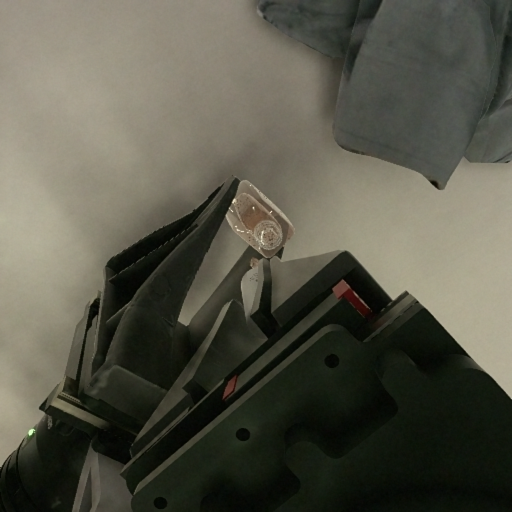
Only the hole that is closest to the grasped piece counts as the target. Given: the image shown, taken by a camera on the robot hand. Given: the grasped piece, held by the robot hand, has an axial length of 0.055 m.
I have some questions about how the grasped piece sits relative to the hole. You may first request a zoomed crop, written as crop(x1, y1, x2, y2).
crop(220, 220, 320, 320)
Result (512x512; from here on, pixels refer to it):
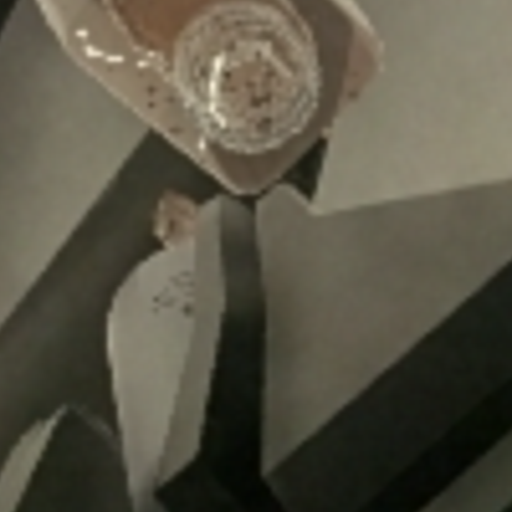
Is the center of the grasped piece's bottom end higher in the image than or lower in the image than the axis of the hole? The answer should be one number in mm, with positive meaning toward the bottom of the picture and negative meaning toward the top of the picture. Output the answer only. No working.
9.2
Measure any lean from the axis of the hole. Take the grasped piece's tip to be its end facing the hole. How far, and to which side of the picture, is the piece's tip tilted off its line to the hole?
7° to the right
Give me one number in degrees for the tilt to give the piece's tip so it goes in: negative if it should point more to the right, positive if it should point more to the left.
+7°
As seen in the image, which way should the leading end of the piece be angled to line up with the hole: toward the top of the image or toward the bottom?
top
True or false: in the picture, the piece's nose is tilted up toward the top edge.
False
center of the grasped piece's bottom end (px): (173,207)
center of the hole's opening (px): (256,94)
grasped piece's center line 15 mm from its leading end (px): (189,274)
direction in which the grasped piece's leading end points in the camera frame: [-0.09, -0.35, 0.93]
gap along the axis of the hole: 1.0 mm
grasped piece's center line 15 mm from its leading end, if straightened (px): (214,281)
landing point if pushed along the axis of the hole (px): (170,202)
